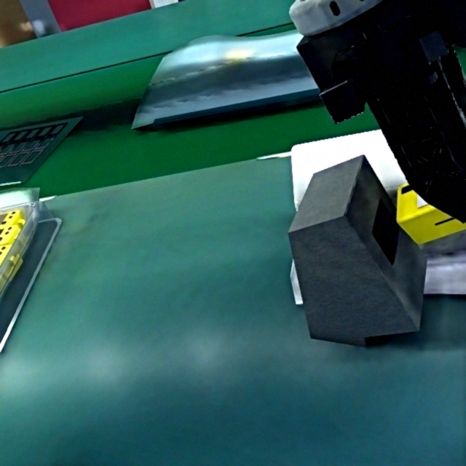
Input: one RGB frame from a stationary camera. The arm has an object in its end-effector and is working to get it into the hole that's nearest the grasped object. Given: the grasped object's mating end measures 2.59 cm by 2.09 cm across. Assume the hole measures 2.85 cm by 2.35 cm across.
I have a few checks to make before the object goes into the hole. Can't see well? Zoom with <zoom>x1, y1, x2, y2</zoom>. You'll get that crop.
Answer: <zoom>286, 150, 466, 330</zoom>
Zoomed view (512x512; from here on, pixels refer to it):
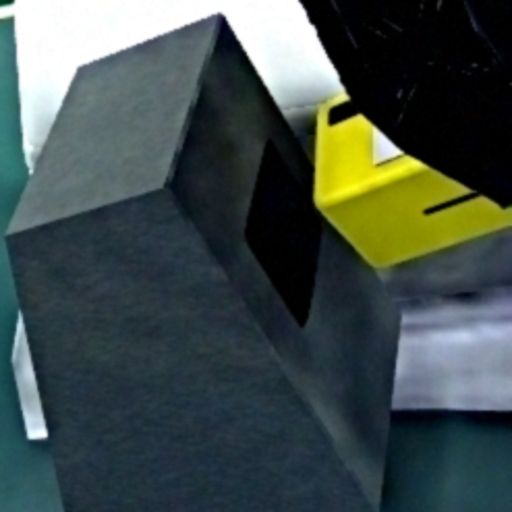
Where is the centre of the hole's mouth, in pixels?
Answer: [286, 232]
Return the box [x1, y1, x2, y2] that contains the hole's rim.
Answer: [242, 133, 324, 335]
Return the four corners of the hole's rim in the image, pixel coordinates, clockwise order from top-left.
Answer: [267, 133], [324, 228], [305, 335], [242, 236]
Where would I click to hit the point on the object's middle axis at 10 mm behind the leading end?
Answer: [396, 167]
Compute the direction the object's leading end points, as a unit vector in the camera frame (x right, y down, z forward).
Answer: [-0.67, 0.33, 0.67]
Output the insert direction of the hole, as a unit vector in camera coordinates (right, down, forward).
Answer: [-0.74, 0.25, 0.63]
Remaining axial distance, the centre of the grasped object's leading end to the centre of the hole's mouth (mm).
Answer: 8.4 mm
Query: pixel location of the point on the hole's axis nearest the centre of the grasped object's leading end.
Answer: [332, 220]
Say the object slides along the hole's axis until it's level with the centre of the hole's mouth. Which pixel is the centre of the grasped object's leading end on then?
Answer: [298, 200]
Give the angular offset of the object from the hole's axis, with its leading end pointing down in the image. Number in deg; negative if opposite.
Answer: 6
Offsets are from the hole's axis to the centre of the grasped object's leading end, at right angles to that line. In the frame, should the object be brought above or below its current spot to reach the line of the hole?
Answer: Below
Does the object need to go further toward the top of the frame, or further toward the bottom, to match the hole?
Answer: Further toward the bottom
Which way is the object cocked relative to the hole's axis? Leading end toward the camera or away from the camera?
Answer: Away
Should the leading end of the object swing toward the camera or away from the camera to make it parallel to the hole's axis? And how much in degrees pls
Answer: Toward, 4°
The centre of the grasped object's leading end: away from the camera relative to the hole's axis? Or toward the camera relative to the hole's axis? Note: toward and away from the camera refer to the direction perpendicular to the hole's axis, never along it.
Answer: Away
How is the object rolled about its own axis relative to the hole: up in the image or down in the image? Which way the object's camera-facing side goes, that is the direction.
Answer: Down
